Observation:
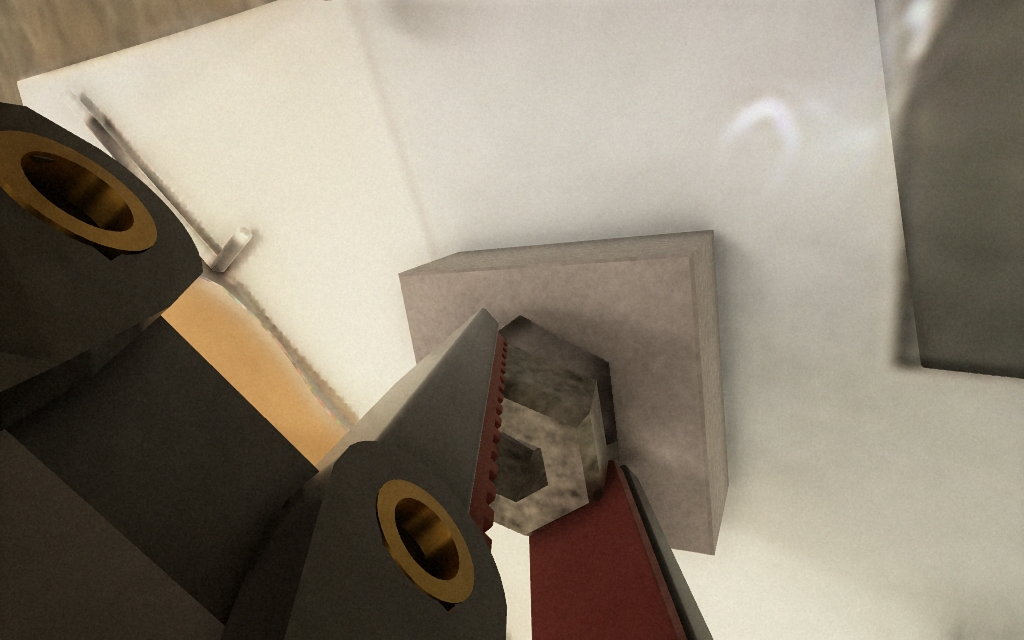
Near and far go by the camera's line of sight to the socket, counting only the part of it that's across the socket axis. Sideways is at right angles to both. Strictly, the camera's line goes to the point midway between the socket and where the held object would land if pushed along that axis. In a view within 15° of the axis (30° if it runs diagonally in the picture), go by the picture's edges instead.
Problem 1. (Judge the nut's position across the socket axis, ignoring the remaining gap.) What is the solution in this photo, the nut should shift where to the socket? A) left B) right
A

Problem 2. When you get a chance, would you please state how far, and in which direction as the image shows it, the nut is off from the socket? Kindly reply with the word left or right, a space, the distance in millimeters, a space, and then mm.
right 1 mm

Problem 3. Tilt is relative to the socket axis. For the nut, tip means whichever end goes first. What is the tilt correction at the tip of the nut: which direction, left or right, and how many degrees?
Right, 13°

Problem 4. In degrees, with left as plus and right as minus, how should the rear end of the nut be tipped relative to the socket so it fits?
+13°

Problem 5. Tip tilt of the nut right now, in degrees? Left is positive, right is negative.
+13°

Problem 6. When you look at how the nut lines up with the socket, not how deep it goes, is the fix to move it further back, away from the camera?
Yes

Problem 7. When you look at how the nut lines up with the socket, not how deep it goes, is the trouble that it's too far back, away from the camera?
No
